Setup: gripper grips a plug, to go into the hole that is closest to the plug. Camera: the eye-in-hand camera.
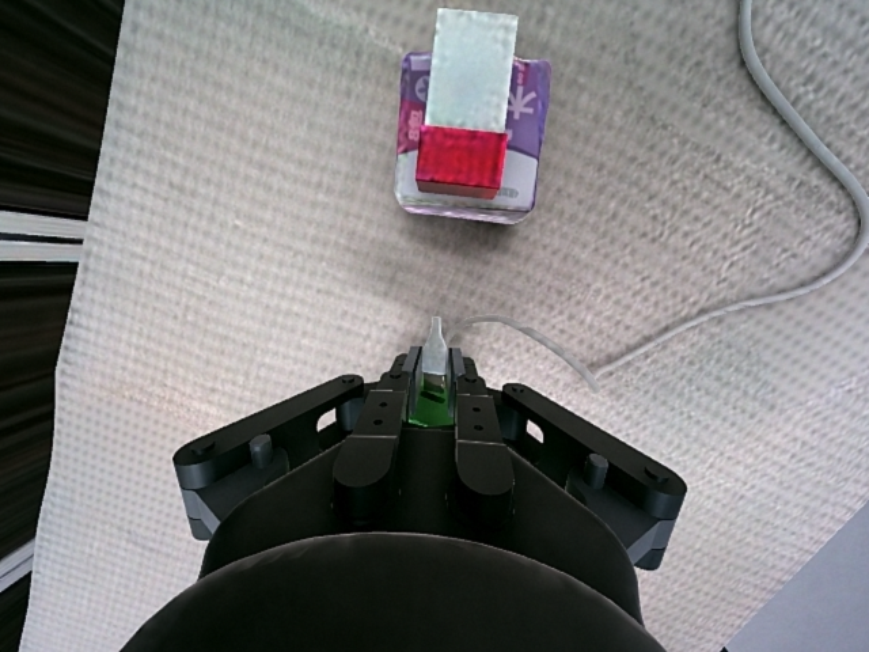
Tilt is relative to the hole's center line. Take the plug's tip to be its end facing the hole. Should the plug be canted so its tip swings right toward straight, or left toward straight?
Left

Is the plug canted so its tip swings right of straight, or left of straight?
Right

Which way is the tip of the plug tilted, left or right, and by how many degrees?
Right, 14 degrees

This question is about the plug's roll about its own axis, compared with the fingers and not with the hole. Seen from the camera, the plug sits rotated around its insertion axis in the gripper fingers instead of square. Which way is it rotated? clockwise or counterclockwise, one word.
clockwise

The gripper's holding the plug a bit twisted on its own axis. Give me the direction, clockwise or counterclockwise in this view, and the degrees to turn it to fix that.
Counterclockwise, 18°
